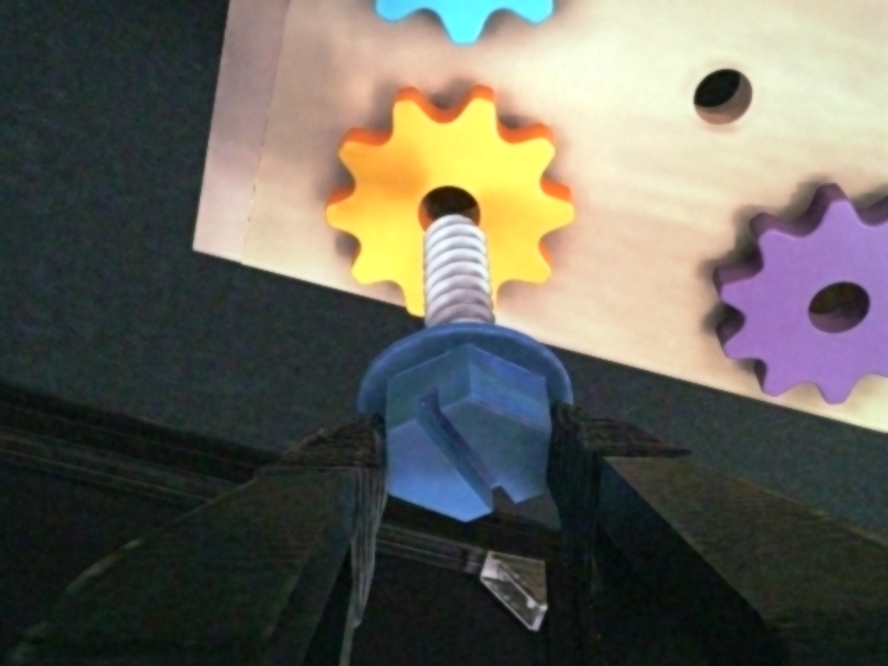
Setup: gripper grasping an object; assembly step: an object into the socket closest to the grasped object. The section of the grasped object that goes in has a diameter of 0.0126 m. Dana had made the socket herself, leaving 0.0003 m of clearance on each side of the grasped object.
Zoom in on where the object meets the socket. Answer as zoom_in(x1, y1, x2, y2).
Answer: zoom_in(270, 90, 580, 400)
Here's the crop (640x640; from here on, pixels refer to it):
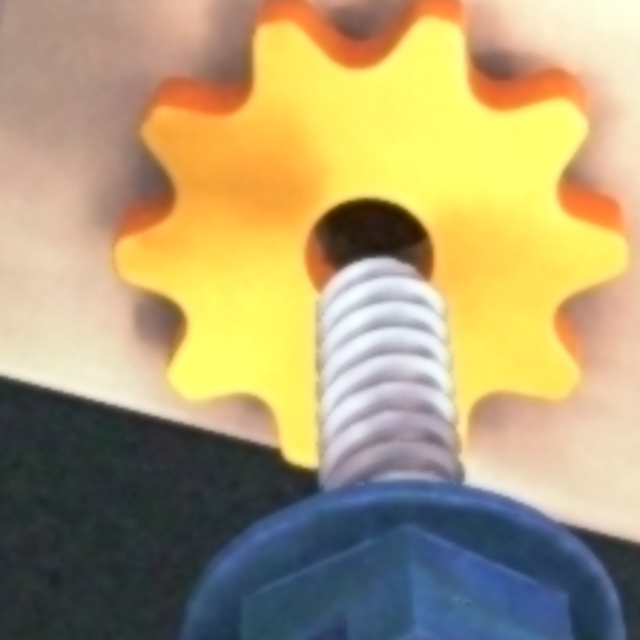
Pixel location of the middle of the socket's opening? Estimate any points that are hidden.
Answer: (369, 258)
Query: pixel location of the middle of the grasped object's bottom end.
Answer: (374, 304)
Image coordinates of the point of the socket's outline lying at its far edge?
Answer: (363, 316)
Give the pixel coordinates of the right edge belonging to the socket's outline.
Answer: (433, 265)
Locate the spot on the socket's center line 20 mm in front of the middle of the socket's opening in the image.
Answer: (360, 347)
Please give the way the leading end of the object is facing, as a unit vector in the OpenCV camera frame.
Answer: [-0.03, -0.65, 0.76]
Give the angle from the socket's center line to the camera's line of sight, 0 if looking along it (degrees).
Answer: 25 deg
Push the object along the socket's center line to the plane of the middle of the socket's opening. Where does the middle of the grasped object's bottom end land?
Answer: (381, 221)
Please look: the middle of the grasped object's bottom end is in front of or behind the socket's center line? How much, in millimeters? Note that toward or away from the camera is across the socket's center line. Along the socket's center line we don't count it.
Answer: In front, 4 mm
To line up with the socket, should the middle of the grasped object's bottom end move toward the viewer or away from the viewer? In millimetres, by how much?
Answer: Away, 4 mm
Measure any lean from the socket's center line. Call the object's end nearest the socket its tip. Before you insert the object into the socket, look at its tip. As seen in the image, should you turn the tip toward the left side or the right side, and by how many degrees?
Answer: The right side, 5 degrees
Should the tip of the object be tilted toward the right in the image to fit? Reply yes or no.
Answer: yes
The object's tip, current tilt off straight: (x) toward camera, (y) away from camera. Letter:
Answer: x
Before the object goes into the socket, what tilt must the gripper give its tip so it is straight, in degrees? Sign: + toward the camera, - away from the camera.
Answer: -8°
